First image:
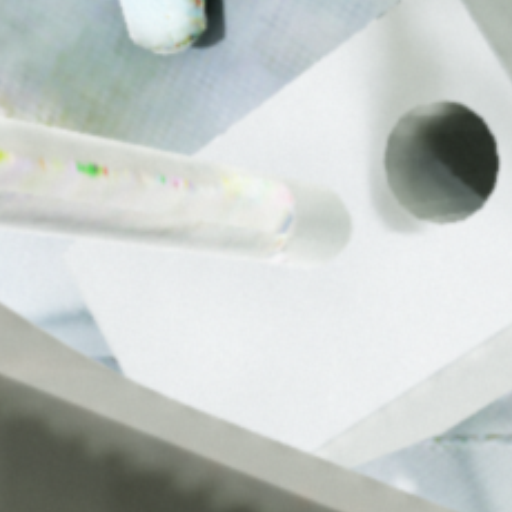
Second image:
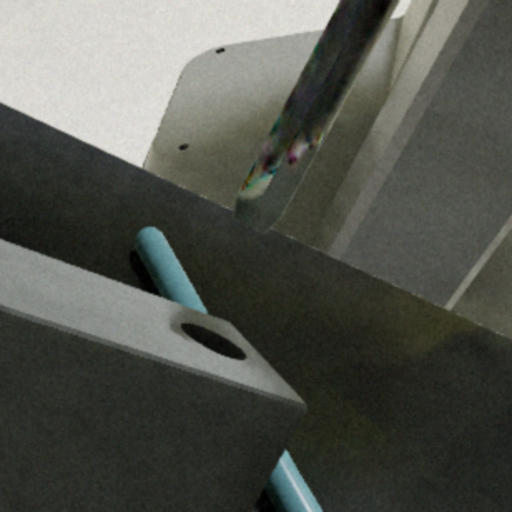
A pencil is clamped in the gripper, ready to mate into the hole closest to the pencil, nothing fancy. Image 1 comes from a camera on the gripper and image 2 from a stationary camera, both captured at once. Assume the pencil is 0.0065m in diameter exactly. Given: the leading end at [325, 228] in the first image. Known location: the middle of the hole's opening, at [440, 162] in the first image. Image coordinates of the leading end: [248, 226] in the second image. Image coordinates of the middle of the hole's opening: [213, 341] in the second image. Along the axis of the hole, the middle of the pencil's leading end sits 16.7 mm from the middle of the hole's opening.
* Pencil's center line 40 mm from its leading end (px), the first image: [54, 181]
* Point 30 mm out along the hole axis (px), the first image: [275, 178]
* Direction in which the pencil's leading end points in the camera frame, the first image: [0.46, 0.10, 0.88]
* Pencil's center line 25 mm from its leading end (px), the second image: [345, 45]
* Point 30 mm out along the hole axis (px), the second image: [315, 138]
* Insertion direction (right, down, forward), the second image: [-0.43, 0.83, 0.36]
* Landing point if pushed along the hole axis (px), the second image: [192, 338]
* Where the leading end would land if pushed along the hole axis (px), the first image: [413, 215]
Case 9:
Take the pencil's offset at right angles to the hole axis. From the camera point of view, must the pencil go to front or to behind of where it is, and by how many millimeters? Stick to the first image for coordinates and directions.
To front, 3.1 mm
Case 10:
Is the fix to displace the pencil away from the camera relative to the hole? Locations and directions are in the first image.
No
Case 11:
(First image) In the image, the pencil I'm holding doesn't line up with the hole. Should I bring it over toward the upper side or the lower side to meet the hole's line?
upper
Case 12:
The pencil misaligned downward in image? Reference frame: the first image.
Yes
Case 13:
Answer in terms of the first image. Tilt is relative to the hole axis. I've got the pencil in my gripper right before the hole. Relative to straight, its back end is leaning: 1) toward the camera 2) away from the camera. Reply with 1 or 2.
1
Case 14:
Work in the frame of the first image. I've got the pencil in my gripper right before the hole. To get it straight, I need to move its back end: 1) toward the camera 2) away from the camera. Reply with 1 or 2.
2
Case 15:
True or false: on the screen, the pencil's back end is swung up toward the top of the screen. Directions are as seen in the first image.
True
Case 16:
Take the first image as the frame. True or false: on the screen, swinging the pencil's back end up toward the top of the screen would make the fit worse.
True
